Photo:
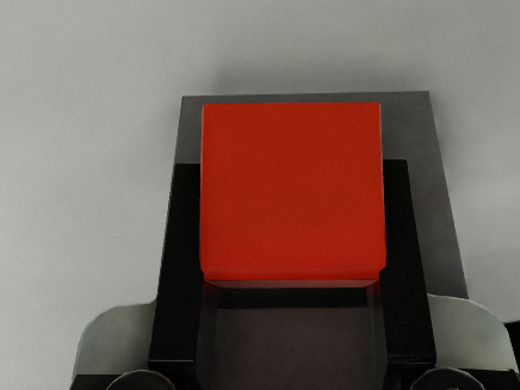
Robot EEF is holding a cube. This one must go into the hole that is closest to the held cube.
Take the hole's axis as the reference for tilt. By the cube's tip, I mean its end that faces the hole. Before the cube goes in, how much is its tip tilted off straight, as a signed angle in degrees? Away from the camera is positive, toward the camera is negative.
+25°
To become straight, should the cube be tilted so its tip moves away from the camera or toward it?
It should be tilted so its tip moves toward the camera.
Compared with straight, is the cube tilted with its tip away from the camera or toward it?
It's tilted with its tip away from the camera.
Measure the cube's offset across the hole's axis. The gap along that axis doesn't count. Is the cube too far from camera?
No
